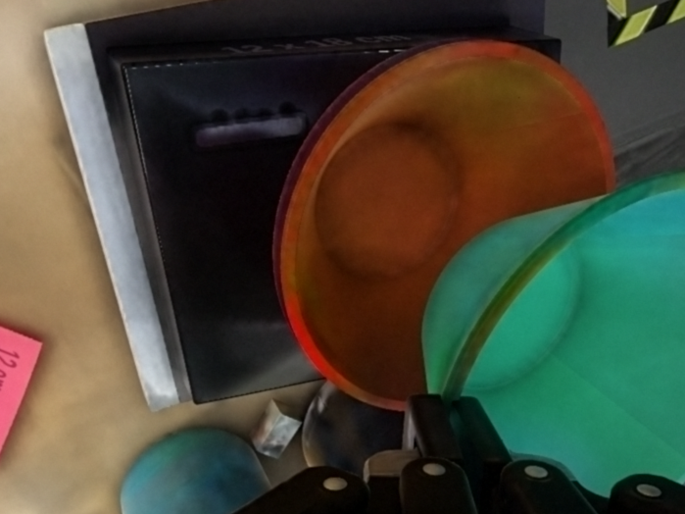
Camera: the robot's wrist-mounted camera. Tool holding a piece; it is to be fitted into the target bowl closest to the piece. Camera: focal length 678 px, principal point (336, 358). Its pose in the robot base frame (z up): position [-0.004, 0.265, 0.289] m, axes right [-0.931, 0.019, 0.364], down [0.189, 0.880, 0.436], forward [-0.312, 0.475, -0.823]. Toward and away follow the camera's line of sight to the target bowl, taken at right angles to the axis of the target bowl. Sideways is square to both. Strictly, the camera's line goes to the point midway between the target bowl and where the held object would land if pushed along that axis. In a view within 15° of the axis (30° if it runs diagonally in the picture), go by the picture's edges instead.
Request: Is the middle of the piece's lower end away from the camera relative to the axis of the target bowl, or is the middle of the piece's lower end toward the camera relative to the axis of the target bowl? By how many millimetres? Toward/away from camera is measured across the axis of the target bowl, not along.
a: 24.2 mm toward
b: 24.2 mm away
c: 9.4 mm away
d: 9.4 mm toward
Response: b
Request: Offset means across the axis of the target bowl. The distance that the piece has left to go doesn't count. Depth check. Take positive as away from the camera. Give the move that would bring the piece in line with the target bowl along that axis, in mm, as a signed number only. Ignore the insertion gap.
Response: -24.2
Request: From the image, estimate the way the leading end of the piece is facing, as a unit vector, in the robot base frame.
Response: [0.04, -0.05, -1.00]
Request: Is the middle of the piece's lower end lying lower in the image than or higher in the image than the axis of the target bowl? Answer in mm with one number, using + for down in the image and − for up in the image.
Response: 9.2
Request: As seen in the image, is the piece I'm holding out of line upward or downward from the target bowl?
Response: downward
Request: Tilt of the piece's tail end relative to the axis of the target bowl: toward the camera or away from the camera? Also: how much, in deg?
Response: away, 4 degrees
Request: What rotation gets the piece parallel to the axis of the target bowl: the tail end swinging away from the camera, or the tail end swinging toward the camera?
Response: toward
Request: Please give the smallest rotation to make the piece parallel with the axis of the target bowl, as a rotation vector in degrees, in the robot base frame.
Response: [3, 3, 0]
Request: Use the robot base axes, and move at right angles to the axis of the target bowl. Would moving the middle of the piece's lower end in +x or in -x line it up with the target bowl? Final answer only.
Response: +x
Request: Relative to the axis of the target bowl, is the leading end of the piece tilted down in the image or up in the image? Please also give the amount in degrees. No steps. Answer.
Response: up, 1 degree
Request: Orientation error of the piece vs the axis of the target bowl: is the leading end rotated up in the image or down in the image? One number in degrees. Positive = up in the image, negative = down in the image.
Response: 1
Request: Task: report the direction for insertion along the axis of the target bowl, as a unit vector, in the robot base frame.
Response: [0.00, 0.00, -1.00]
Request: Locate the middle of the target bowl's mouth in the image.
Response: (462, 248)
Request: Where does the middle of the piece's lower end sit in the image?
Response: (501, 306)
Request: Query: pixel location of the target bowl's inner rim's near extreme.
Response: (325, 159)
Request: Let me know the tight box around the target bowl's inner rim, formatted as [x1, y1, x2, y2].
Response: [296, 56, 605, 400]
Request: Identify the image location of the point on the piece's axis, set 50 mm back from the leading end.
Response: (608, 379)
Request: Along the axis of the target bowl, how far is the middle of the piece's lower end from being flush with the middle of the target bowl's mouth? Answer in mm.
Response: 4.0 mm
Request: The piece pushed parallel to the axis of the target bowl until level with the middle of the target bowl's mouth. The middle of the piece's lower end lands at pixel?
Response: (494, 302)
